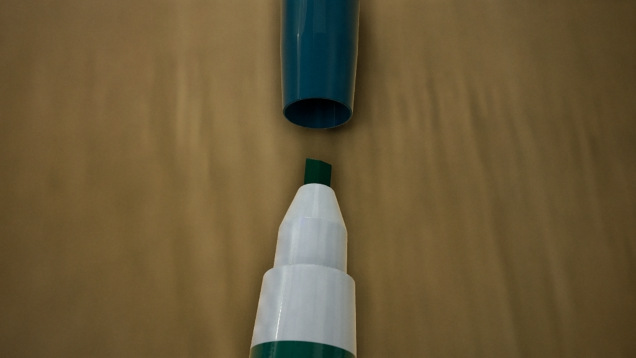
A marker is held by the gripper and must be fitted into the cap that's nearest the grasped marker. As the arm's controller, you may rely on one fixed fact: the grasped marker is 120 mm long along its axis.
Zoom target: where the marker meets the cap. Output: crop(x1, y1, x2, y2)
crop(160, 20, 490, 350)
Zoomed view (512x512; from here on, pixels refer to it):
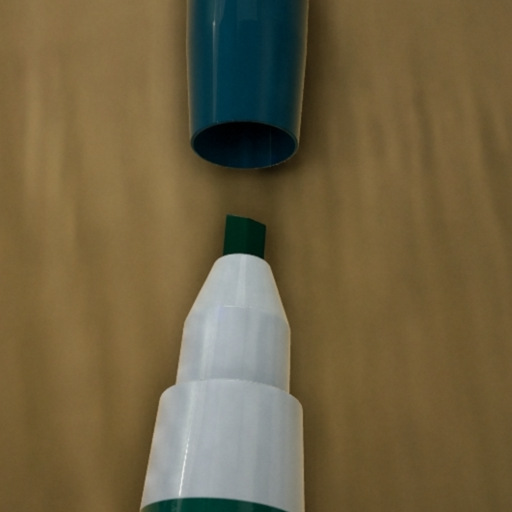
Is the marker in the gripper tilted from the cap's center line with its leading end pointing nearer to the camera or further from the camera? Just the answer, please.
Further
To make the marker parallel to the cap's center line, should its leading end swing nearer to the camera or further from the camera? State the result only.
Nearer
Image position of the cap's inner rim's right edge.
[295, 146]
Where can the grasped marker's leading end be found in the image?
[242, 212]
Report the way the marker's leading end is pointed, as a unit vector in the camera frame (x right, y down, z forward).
[0.07, -0.88, 0.47]
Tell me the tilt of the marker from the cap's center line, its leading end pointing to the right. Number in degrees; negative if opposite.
3
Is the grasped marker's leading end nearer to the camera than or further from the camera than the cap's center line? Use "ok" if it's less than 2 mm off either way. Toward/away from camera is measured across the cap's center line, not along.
Nearer
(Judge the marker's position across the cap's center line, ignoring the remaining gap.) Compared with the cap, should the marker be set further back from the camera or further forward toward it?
Further back
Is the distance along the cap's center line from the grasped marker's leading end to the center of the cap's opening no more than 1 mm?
No
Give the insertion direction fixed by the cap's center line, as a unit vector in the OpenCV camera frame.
[0.02, -0.93, 0.37]
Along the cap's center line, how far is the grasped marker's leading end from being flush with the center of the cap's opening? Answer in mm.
11.5 mm
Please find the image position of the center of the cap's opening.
[244, 145]
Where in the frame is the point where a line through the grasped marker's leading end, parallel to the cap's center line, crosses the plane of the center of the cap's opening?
[244, 127]
